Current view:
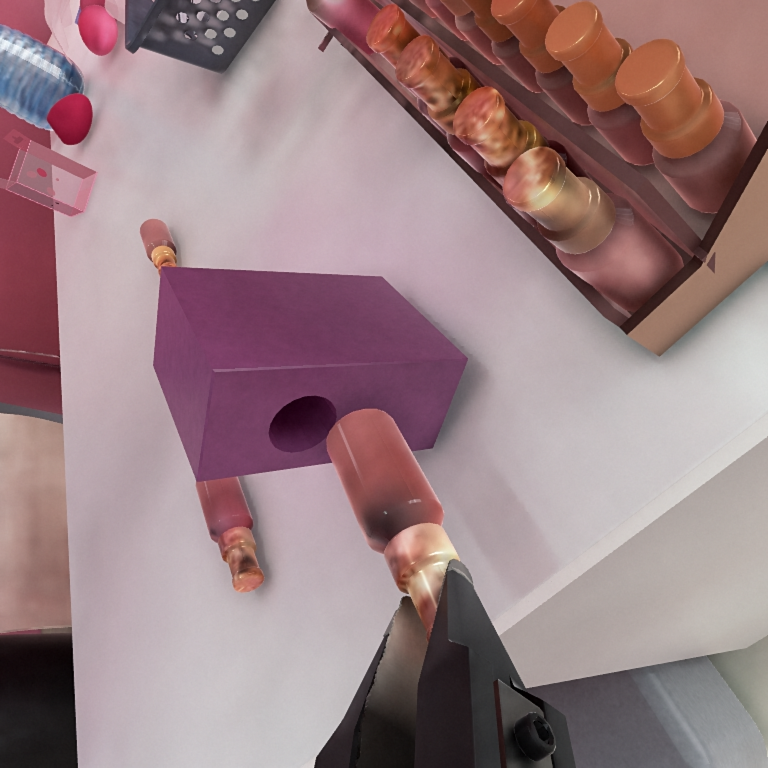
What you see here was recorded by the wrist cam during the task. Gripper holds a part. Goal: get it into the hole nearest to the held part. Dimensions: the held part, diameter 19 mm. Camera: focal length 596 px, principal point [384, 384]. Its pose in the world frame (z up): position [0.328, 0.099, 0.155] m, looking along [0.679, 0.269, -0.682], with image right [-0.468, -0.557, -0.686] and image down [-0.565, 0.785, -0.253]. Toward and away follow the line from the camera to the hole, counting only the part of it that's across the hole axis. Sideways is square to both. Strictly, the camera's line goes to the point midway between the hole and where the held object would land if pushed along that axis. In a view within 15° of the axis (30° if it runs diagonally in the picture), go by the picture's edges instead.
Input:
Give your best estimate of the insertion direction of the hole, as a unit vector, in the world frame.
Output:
[1.00, 0.00, 0.00]
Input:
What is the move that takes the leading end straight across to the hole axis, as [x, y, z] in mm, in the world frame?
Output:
[0.0, 10.7, 4.1]
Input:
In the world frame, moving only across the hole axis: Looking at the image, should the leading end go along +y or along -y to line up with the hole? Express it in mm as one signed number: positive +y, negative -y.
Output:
10.7
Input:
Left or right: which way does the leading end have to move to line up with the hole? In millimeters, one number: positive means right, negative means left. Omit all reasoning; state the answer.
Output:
-11.3
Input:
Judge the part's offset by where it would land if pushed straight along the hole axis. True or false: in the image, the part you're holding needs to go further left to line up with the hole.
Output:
True
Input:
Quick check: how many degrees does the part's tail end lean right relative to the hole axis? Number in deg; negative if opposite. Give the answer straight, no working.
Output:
-7
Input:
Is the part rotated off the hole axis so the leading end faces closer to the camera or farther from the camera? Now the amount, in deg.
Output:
0 degrees
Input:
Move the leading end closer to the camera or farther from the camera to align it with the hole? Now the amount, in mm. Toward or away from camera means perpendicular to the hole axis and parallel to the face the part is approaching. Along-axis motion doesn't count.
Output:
farther, 1.9 mm
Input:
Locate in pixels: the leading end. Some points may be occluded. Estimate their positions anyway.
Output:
[358, 431]
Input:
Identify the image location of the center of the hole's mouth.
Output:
[303, 424]
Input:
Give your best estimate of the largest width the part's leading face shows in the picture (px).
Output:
71 px
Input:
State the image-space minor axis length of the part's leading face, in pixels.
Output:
45 px
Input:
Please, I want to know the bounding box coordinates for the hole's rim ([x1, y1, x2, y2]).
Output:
[268, 395, 336, 452]
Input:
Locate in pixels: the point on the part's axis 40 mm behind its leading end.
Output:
[420, 560]
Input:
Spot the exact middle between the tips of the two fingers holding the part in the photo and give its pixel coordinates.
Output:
[435, 581]
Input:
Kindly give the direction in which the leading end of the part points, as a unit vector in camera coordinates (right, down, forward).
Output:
[-0.36, -0.63, 0.68]
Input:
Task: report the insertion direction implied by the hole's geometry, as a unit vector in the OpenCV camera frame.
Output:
[-0.47, -0.57, 0.68]
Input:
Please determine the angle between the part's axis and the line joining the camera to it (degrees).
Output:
50 degrees
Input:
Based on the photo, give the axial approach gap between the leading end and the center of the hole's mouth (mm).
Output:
15.1 mm
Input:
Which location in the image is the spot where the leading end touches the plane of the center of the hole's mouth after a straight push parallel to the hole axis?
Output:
[335, 398]
